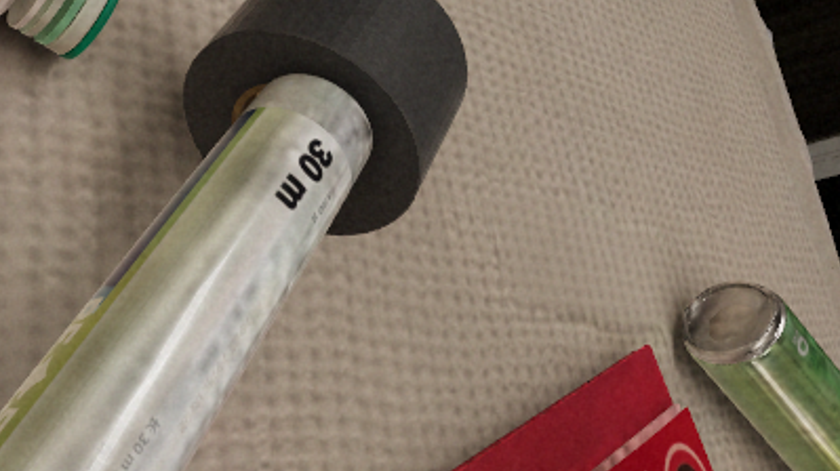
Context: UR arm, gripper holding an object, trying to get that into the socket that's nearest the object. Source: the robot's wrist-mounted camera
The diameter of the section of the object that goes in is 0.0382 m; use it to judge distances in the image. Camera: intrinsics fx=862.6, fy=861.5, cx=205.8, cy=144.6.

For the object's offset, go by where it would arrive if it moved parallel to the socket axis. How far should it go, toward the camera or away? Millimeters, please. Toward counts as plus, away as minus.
-13.0 mm

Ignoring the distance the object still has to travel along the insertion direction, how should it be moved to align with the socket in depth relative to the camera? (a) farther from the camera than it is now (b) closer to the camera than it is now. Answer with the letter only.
a

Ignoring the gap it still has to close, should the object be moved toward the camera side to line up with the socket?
No

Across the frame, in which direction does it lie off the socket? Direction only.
right

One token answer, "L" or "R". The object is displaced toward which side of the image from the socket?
R
